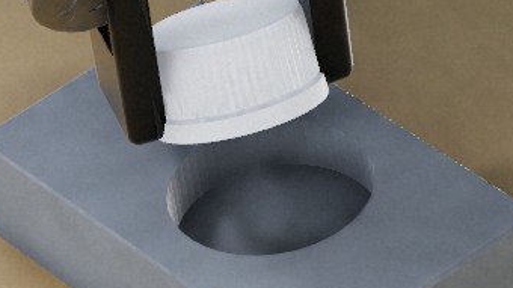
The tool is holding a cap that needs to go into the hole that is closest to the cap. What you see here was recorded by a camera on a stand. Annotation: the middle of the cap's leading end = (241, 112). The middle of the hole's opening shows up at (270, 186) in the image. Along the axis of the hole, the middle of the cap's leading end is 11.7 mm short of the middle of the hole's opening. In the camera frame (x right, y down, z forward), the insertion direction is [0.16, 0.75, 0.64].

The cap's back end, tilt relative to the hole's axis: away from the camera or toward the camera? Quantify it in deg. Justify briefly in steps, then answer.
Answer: If it were straight, the cap would be seen about 51° from end-on
It's seen about 75° from end-on
Its back end leans 75 - 51 = 24° away from the camera, so its lower end points toward the camera
=> away, 24°
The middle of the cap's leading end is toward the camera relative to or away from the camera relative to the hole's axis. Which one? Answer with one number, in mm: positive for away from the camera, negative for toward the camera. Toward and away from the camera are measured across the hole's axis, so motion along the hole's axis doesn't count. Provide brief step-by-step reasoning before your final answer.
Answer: Lower end at (241, 112), hole at (270, 186)
Gap along the axis ≈ 11.7 mm
Pushed straight in, it lands at (250, 164)
Its miss has a component of 25.3 px away from the camera
Scale that way ≈ 3.63 px/mm
Offset = 25.3 / 3.63 = 7.0 mm
=> +7.0
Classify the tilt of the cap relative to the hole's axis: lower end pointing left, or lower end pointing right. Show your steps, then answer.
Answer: Lower end at (241, 112)
10 mm back along its center line: (227, 58)
If it were straight, that would be at (233, 68)
The difference has a component of 4.6 px left
At about 5.8 px/mm, that's 4.6 / 5.8 = 0.8 mm
Its back end leans asin(0.8 / 10) = 5° that way, so its lower end points right
=> right
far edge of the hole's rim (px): (259, 122)
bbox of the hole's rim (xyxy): [166, 120, 374, 255]
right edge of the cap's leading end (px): (328, 90)
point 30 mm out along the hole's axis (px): (247, 52)
